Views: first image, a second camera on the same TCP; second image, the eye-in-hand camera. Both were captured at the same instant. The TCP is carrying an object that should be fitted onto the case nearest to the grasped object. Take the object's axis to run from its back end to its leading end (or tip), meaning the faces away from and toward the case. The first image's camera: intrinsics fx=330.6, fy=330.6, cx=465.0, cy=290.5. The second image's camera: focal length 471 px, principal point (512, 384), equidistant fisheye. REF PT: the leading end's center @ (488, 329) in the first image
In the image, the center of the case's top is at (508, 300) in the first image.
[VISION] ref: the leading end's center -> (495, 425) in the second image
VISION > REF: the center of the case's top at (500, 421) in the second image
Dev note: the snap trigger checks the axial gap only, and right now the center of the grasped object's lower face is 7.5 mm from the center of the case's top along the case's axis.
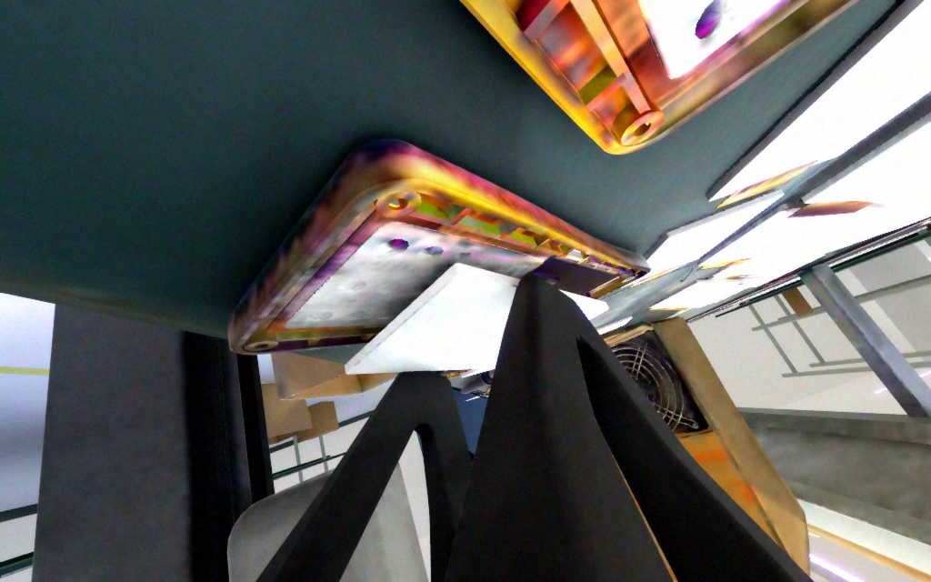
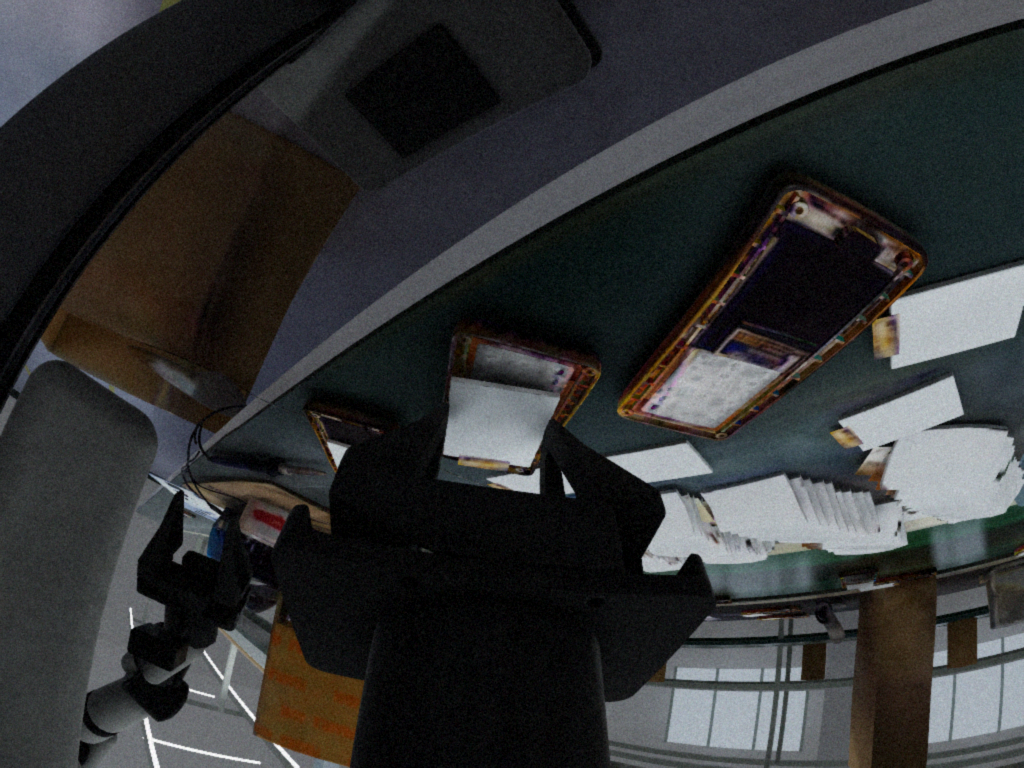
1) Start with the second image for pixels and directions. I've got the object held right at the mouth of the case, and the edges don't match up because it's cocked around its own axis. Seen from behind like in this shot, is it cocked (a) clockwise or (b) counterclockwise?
b
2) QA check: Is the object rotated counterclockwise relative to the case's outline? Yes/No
Yes
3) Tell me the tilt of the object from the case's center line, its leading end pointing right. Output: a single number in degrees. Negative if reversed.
-4.8
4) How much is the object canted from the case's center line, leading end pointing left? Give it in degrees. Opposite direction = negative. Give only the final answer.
4.8
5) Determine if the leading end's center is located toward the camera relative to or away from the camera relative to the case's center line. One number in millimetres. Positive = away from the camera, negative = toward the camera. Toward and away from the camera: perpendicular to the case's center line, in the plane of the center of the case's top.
-11.4
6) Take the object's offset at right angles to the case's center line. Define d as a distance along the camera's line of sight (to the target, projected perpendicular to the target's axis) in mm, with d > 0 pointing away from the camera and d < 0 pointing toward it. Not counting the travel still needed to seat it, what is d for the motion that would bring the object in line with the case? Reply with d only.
11.4
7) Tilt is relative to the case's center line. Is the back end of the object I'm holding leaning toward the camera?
Yes.
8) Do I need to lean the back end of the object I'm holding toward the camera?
No.
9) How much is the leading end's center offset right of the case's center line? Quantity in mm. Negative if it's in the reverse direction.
-1.6
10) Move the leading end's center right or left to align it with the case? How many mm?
right, 1.6 mm
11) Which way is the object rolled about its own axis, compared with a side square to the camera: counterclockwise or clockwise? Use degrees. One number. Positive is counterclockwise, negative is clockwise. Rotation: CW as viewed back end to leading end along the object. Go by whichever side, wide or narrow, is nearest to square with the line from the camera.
-4.7
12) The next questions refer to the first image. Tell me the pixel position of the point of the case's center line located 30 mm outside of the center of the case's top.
(552, 405)
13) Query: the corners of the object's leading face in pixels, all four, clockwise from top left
(343, 364), (455, 260), (606, 301), (502, 361)
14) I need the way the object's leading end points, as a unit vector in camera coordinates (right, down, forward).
[-0.29, -0.84, 0.46]
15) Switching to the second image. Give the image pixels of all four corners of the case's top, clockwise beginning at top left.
(448, 325), (607, 366), (530, 477), (434, 455)
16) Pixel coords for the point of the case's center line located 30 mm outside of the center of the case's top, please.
(487, 484)
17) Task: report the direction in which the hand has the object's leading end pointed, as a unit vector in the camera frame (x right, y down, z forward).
[0.07, -0.79, 0.61]
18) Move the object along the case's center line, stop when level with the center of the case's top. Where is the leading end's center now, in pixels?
(498, 409)
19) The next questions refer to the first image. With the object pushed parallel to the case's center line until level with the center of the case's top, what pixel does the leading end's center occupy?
(478, 303)
